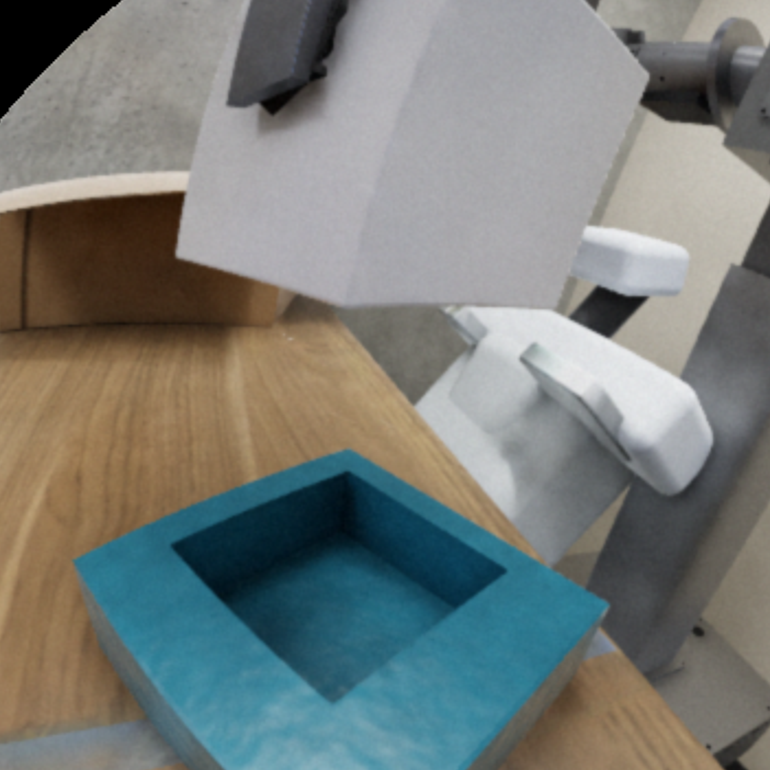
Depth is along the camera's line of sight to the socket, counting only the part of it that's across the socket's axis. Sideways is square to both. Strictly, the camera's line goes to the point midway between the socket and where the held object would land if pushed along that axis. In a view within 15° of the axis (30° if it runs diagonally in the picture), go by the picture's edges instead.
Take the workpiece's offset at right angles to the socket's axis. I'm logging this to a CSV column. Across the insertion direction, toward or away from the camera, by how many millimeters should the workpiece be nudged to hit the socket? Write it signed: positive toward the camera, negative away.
7.6

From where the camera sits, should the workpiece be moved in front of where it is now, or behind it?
in front

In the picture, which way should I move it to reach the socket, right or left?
right

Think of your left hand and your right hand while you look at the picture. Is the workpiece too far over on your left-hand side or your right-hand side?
It's too far over on the left-hand side.
